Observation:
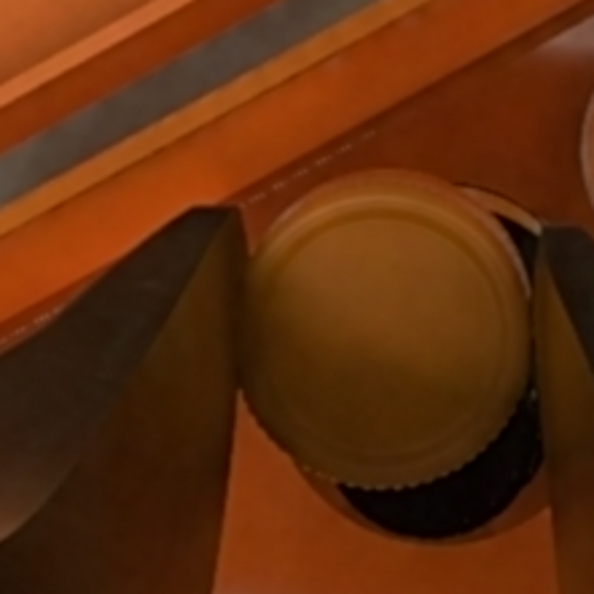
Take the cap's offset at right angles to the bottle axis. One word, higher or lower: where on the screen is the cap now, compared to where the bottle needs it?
higher

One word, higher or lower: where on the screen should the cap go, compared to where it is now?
lower

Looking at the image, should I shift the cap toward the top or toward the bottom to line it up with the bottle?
Shift it toward the bottom of the image.

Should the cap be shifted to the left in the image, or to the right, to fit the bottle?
It should be shifted to the right.
